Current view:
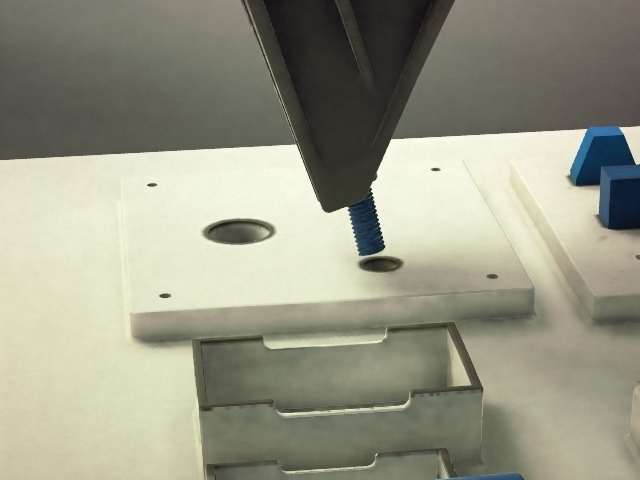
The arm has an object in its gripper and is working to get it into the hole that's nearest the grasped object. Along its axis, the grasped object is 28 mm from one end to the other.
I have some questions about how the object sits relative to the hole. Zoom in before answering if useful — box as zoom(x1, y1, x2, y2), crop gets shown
zoom(320, 180, 440, 300)
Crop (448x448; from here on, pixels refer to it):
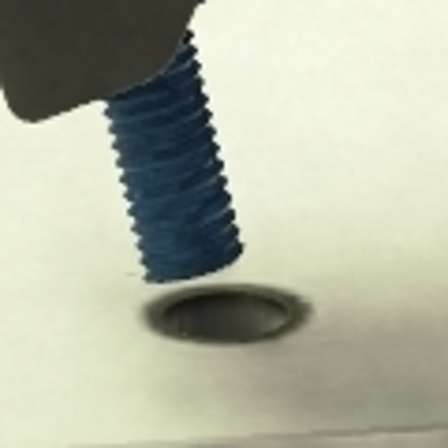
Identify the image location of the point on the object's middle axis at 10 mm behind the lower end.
[165, 140]
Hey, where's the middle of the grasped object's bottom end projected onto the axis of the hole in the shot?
[225, 263]
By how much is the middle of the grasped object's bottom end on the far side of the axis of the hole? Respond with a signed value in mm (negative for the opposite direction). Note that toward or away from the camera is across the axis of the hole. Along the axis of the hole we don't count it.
-1
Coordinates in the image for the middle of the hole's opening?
[226, 314]
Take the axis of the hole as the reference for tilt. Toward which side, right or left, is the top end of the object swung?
left
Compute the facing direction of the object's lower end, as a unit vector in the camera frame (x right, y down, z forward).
[0.22, 0.95, 0.20]
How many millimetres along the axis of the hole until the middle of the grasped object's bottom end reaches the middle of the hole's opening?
4 mm
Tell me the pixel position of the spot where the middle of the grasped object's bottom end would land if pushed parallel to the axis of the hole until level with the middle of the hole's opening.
[195, 318]
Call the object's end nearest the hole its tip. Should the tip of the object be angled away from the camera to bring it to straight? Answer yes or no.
yes
